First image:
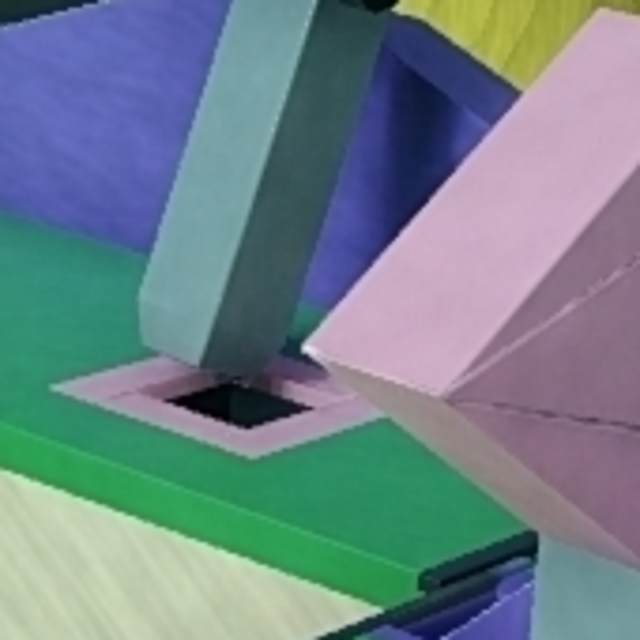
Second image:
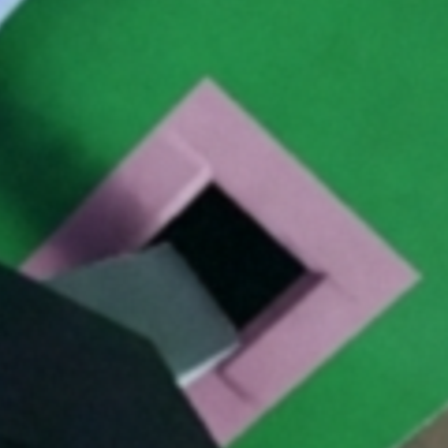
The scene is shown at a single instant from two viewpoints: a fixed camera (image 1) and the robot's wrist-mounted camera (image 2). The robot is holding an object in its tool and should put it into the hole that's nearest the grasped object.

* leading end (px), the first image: x=197, y=364
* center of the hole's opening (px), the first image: x=239, y=395
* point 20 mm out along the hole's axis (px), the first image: x=253, y=175
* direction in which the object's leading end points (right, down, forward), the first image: [-0.31, 0.95, 0.05]
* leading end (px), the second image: x=175, y=320
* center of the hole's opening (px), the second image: x=213, y=273
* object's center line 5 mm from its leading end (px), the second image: x=154, y=329
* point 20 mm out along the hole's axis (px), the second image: x=181, y=382
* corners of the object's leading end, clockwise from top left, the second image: x=110, y=308, x=183, y=249, x=244, y=332, x=168, y=389
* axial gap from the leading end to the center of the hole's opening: 1.7 mm
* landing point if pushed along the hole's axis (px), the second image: x=178, y=311
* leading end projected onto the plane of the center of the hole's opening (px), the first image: x=196, y=382

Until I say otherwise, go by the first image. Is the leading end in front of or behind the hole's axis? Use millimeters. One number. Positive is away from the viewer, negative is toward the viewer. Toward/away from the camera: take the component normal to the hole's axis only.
+2.8

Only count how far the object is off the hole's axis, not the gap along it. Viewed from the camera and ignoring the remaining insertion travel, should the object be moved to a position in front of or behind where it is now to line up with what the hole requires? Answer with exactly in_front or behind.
in_front

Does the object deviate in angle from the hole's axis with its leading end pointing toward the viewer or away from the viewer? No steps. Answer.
toward

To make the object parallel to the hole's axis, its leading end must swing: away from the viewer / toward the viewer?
away

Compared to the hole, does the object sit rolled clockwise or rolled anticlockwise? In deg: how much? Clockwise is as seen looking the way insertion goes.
5.0° clockwise

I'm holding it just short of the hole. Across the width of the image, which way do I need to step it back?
To the right.

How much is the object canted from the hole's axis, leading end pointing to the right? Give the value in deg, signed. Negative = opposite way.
-14.0

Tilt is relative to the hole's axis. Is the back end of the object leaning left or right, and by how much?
Right, 14.0°

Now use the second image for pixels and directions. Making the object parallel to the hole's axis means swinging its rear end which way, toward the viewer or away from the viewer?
away

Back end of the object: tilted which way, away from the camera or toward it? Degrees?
Toward the camera, 11.0°
